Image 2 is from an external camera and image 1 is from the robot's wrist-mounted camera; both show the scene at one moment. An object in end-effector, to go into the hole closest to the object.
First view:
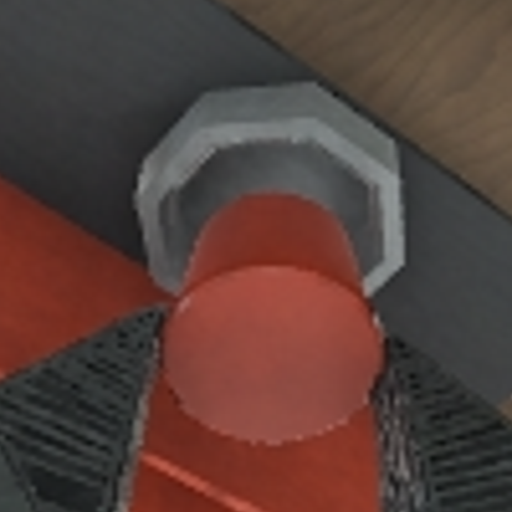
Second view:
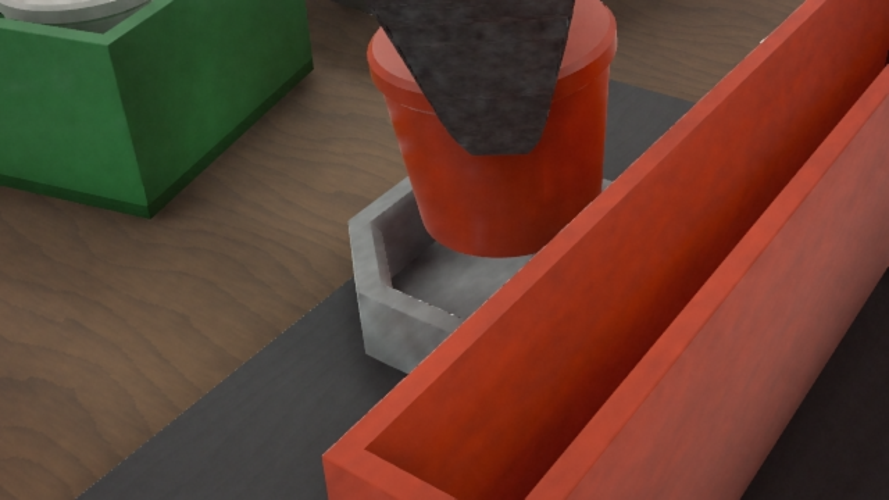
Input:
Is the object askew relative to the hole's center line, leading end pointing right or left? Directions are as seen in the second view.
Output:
Right

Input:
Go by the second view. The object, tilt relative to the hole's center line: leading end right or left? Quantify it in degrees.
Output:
5° right

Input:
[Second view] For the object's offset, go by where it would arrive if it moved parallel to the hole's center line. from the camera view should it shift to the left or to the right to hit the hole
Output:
to the left

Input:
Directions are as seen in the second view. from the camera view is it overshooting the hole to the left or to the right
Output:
to the right

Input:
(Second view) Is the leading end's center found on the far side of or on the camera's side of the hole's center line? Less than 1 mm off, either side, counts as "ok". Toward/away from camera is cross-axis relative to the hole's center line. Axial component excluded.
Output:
ok

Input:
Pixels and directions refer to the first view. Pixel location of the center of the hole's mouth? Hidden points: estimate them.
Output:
(273, 233)

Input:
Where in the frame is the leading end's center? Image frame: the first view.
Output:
(273, 259)

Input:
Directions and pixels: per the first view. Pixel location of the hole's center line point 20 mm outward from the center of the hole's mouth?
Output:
(271, 296)

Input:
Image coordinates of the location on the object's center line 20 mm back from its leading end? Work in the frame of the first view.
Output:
(272, 317)

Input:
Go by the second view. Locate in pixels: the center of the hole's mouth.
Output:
(501, 235)

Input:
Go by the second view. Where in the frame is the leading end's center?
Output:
(510, 204)

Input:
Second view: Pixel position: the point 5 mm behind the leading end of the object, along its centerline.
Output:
(507, 181)

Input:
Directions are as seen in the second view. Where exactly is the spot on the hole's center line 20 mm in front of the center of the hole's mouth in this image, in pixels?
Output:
(500, 140)

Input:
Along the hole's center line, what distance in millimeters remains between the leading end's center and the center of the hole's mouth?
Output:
6.5 mm

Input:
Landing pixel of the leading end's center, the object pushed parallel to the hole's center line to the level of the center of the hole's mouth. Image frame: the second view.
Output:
(510, 233)

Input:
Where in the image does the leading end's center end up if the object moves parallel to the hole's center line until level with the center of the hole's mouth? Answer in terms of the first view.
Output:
(274, 240)

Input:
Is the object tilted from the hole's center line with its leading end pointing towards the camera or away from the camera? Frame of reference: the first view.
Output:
Away

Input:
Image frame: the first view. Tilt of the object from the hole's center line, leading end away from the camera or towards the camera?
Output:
Away
